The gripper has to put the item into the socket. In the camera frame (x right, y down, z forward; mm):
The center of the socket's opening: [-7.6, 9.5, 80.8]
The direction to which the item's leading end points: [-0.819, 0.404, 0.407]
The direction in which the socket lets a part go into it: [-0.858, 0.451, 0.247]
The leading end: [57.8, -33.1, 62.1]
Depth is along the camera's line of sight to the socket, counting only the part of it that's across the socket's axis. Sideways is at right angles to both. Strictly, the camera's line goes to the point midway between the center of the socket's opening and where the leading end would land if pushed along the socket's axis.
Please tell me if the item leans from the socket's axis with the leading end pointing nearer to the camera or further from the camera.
further

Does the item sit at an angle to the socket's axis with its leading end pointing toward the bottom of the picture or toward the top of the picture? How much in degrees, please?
1.5° up

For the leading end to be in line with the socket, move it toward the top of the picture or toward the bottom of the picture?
down

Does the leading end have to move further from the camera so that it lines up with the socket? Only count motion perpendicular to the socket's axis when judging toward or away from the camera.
no
